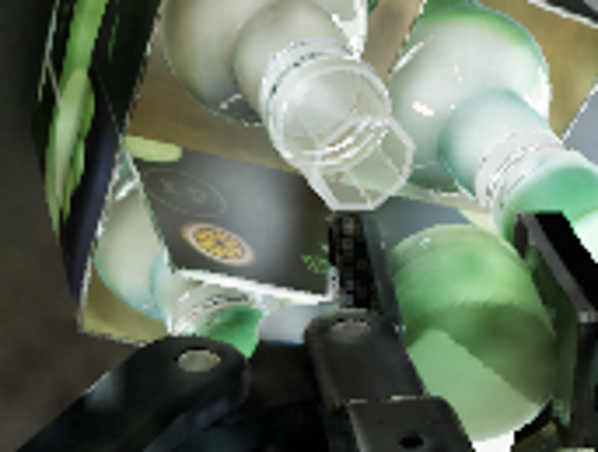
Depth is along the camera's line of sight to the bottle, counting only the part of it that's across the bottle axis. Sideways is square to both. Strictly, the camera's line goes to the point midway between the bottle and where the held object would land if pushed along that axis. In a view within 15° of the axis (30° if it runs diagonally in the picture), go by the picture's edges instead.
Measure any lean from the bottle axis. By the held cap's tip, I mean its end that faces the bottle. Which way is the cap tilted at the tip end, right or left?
Right

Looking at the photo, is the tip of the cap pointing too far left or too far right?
It's pointing too far right.

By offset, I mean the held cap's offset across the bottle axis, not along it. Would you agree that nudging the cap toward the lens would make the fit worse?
No

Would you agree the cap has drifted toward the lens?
No

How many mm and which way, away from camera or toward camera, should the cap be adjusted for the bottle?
2.6 mm toward the camera.

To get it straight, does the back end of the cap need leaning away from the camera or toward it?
Away from the camera

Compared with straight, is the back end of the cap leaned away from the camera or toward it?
Toward the camera
